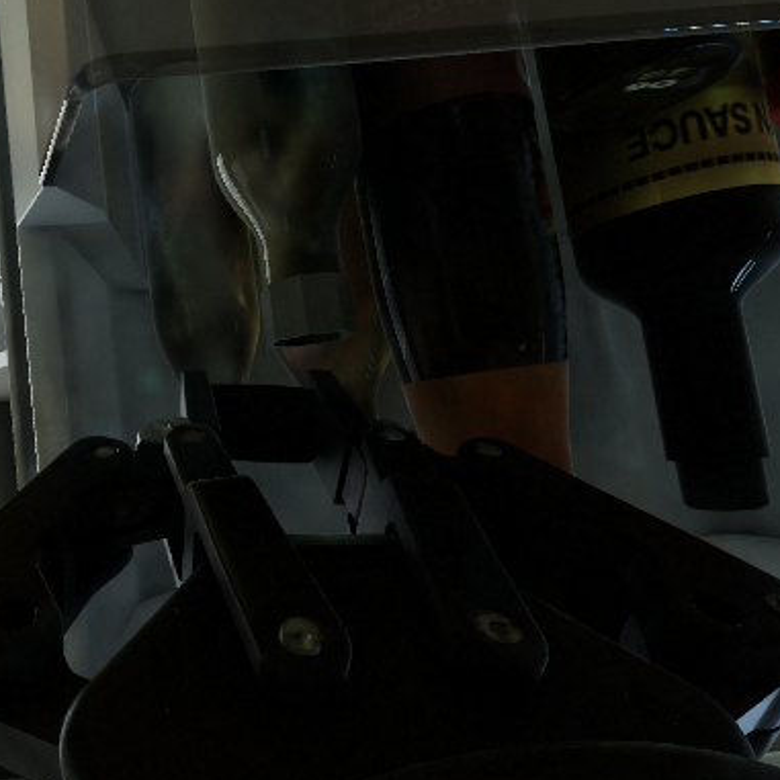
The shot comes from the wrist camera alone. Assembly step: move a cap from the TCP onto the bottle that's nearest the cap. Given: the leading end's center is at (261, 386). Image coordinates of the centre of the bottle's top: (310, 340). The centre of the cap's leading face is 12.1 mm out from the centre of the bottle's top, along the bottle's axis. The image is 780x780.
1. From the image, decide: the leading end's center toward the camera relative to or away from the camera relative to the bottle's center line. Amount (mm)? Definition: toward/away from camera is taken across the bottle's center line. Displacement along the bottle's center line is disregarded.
Unclear from this view: probably between 24.0 mm toward and 6.0 mm toward. I'd look again from closer, or from another side.
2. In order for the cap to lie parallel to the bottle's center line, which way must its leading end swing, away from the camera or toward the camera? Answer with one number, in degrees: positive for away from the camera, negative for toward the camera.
1
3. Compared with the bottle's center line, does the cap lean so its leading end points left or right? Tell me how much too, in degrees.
10° right
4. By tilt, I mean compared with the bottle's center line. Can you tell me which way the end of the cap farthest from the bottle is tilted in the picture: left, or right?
Left
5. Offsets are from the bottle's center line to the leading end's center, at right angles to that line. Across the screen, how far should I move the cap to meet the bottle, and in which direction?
15.3 mm to the right
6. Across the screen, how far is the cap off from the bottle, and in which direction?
15.3 mm to the left
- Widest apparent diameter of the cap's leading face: 112 px
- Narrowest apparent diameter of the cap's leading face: 5 px
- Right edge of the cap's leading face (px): (319, 389)
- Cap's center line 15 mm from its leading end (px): (259, 440)
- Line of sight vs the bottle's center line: 83°
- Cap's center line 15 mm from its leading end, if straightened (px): (269, 440)
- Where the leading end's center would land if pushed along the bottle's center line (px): (256, 344)
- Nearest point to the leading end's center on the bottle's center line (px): (316, 381)
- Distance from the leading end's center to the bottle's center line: 17.6 mm
